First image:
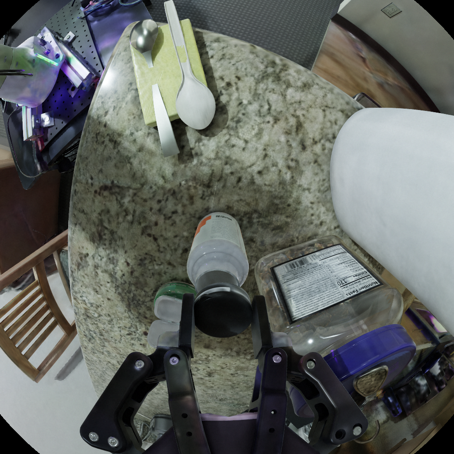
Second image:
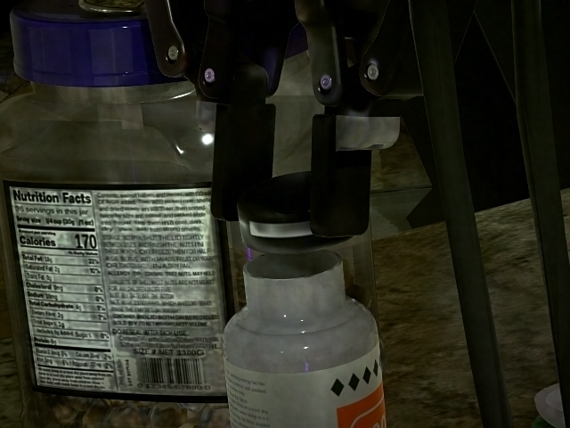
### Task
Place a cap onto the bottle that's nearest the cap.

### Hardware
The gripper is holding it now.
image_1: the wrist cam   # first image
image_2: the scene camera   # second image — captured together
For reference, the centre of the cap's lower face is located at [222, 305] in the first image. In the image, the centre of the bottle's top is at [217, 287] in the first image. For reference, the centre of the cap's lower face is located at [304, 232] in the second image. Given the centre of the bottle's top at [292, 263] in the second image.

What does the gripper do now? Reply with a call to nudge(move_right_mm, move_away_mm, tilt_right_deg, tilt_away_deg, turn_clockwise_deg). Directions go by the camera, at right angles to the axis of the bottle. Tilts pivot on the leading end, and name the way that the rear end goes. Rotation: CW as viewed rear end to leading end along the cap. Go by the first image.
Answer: nudge(-3.5, -10.8, -1, 3, 0)

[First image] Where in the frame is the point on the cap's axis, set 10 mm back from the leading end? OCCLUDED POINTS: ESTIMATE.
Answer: [222, 314]

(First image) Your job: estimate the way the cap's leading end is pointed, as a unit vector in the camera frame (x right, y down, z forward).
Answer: [-0.04, -0.30, 0.95]

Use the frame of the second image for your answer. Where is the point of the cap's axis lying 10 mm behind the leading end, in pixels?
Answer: [299, 202]

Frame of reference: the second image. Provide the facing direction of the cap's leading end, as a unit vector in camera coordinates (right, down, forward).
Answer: [0.14, 0.94, 0.32]

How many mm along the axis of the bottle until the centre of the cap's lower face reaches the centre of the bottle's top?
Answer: 6.9 mm

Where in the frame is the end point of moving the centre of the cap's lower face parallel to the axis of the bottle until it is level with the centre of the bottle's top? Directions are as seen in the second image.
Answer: [306, 252]

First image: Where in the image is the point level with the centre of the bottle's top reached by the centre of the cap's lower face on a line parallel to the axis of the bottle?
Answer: [222, 299]

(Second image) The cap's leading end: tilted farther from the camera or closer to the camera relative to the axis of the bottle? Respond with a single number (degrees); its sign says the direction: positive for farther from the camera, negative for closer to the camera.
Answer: 2

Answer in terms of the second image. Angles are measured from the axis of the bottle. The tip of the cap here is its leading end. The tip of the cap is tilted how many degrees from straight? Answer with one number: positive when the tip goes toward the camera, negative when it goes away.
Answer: -2°
